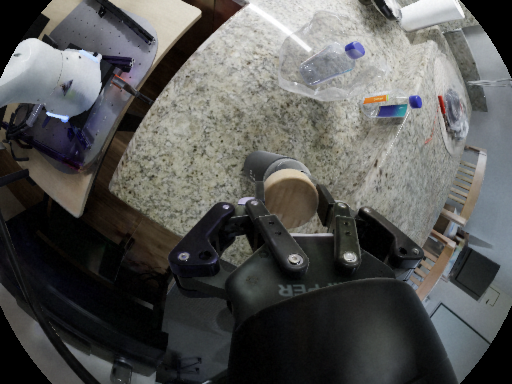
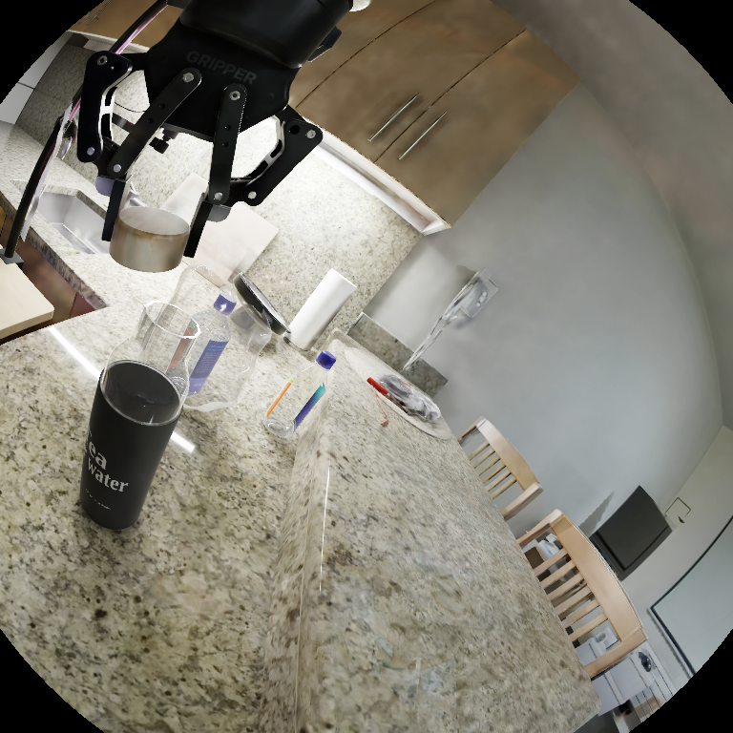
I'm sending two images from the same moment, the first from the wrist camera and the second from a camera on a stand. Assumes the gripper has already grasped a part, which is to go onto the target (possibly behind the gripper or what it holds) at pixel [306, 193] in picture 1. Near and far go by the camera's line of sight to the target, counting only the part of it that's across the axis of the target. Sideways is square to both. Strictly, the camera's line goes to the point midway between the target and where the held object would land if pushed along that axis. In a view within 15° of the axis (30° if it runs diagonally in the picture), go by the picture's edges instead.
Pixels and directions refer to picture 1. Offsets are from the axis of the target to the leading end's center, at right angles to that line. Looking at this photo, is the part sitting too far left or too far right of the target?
It's sitting too far left.

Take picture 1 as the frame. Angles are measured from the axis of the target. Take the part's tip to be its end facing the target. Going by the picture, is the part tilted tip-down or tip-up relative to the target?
tip-up

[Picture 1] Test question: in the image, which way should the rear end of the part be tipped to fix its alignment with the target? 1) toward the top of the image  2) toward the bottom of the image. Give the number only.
1

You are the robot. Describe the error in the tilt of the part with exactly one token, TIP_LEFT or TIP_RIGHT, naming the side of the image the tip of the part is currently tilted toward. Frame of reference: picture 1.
TIP_RIGHT

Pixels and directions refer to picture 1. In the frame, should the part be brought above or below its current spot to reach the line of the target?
Below

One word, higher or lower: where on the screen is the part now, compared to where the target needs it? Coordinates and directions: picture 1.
higher
